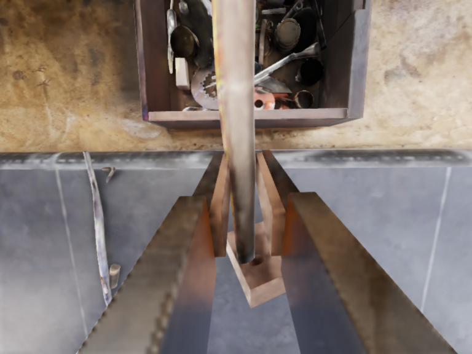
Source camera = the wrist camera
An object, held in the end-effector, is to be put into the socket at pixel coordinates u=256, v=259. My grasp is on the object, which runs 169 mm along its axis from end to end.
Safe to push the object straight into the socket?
Not yet. Swing the object's back end 3 deg to the near side, pivoting on its leading end. Shift the object 6 mm right and 16 mm to the far side. Then guide it straight in.
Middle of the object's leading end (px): [246, 260]
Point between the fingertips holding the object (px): [242, 167]
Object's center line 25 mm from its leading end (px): [244, 226]
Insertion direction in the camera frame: [0.05, 0.90, 0.43]
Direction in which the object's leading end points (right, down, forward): [0.05, 0.92, 0.39]
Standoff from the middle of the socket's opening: 19 mm
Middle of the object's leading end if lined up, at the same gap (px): [255, 240]
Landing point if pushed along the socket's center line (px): [246, 281]
